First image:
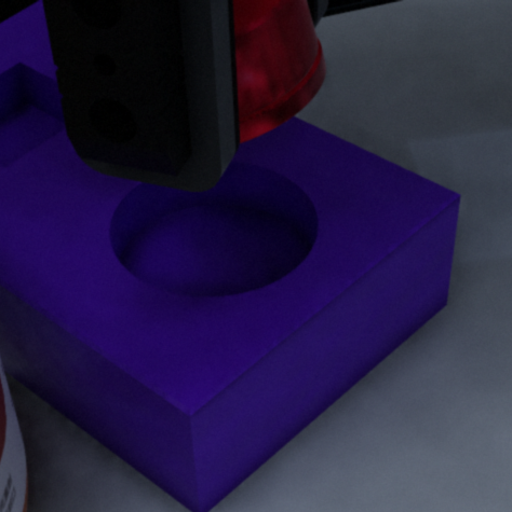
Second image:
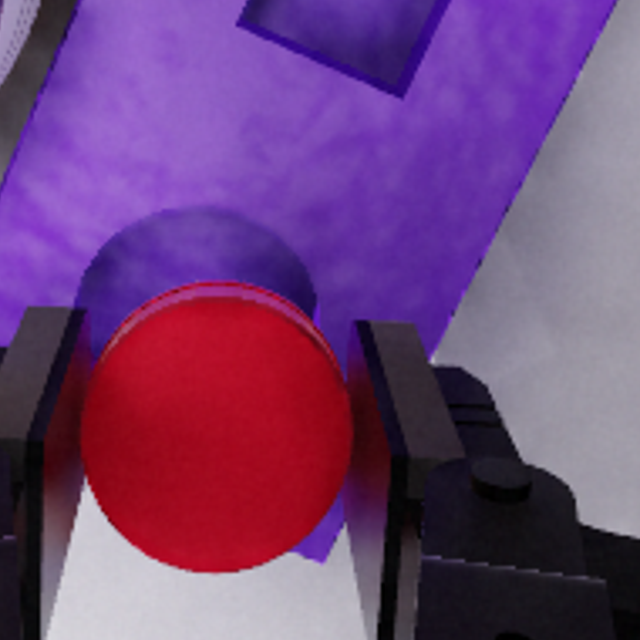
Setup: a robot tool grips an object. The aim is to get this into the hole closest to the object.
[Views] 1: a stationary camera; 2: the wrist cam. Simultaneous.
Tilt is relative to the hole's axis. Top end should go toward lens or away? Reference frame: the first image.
toward
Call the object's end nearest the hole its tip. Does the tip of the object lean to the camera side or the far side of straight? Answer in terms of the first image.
It leans to the camera side, by 5.7°.
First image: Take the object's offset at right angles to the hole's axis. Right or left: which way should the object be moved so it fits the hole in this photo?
left
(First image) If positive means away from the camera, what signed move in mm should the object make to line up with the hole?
-2 mm
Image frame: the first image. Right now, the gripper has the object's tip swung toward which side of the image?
Right
